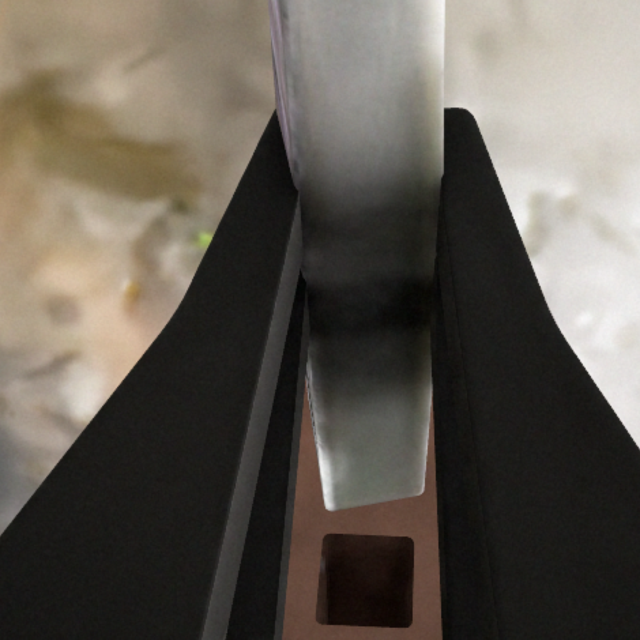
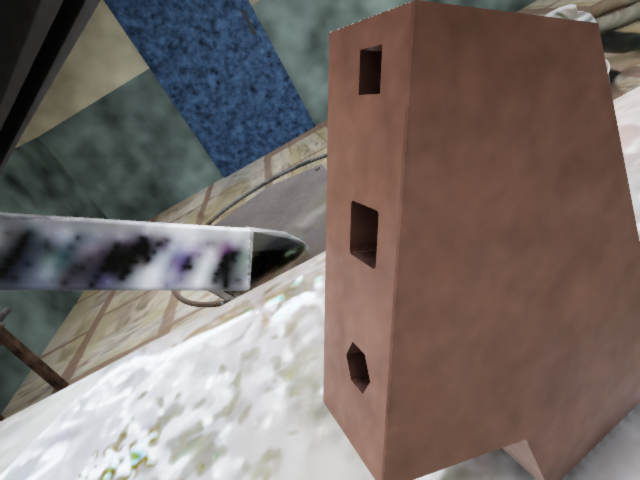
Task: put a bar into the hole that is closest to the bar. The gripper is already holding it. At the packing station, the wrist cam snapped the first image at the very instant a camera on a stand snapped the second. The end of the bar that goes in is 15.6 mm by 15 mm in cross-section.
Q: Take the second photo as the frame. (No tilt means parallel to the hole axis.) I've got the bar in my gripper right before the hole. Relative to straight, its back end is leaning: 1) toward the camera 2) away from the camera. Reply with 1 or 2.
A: 1

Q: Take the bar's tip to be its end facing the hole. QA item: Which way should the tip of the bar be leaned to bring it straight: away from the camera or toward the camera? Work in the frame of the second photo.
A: The tip should be leaned 3° toward the camera.

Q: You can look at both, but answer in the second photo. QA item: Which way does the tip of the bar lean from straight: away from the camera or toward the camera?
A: The tip leans 3° away from the camera.

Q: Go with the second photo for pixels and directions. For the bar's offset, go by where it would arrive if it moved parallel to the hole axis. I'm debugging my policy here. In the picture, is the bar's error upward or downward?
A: Downward

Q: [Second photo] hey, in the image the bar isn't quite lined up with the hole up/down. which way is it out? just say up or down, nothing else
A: down

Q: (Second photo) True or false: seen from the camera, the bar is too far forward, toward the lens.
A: False

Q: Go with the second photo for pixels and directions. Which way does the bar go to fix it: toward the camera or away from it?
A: Toward the camera, 0.9 mm.

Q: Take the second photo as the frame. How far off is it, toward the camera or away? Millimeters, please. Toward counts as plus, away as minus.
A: -0.9 mm

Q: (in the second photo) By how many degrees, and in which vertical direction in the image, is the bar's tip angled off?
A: 8° down

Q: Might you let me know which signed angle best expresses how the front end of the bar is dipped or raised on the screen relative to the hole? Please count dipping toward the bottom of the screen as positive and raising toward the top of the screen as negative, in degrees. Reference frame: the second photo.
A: +8°

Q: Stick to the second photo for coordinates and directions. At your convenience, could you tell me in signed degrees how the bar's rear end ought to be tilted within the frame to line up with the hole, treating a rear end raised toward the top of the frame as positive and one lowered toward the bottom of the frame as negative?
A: -8°
